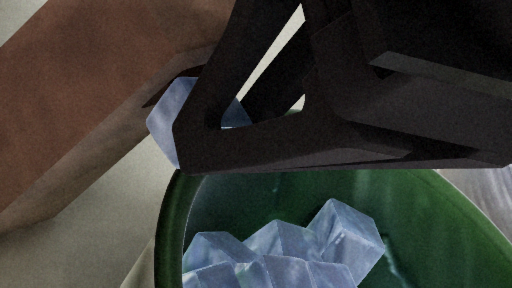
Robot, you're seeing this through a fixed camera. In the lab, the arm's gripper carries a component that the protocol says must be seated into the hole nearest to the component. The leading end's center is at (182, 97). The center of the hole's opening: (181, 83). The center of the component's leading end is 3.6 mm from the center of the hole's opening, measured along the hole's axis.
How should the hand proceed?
Swing the component's rear end 16 degrees to the far side, pivoting on its leading end. Shift the component 1.8 mm right and 2.6 mm to the far side. Then push it straight in.

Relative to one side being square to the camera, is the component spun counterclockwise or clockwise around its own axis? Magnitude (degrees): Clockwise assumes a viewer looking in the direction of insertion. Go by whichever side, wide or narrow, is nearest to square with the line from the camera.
Counterclockwise, 35 degrees

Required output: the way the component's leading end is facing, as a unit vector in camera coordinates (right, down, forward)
[-0.49, -0.75, 0.44]

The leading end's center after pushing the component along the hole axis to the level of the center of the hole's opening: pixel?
(174, 85)

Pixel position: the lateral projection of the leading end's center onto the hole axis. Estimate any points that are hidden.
(189, 95)

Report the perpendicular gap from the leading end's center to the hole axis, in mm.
3.2 mm
